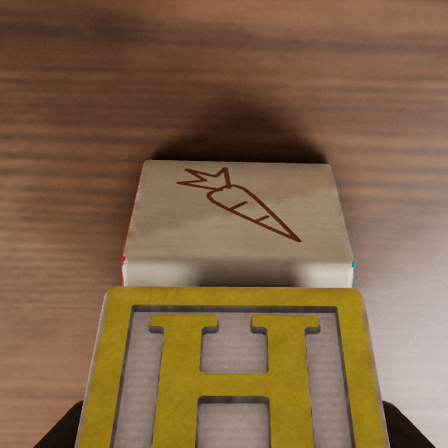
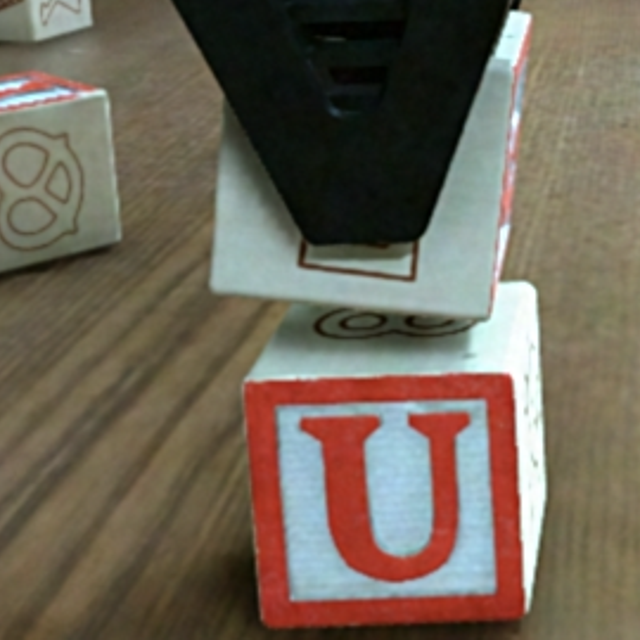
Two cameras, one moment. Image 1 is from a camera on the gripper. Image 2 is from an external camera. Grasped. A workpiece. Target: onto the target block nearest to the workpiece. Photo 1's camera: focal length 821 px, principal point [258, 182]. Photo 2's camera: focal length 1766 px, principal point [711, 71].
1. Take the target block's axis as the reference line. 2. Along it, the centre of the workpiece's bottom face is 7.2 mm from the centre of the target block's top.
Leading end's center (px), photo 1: [234, 373]
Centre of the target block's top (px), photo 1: [236, 354]
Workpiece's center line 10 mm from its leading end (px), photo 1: [233, 439]
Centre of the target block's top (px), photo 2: [397, 325]
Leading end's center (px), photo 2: [368, 268]
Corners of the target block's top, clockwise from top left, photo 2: [295, 287], [535, 280], [516, 369], [238, 379]
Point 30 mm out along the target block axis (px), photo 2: [381, 74]
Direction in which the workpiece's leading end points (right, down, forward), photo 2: [-0.13, 0.97, 0.21]
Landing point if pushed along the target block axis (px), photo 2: [372, 327]
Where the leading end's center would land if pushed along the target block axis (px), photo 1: [234, 337]

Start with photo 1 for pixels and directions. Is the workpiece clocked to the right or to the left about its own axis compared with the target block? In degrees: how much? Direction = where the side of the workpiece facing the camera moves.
1° left

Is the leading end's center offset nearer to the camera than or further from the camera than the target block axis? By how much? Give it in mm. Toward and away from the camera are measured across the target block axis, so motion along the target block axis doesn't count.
2.9 mm nearer

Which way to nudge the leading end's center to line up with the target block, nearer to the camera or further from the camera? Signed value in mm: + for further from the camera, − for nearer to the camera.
+2.9

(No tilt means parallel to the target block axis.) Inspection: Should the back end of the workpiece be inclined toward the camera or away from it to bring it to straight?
The back end should be inclined 9° toward the camera.

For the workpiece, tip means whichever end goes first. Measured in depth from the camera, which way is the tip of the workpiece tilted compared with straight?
Toward the camera

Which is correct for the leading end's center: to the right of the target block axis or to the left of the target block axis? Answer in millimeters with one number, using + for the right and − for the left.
-0.2

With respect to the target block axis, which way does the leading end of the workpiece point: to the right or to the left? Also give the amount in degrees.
1° right

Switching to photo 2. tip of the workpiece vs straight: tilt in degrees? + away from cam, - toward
+2°

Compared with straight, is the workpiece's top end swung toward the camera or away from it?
The top end is swung toward the camera.
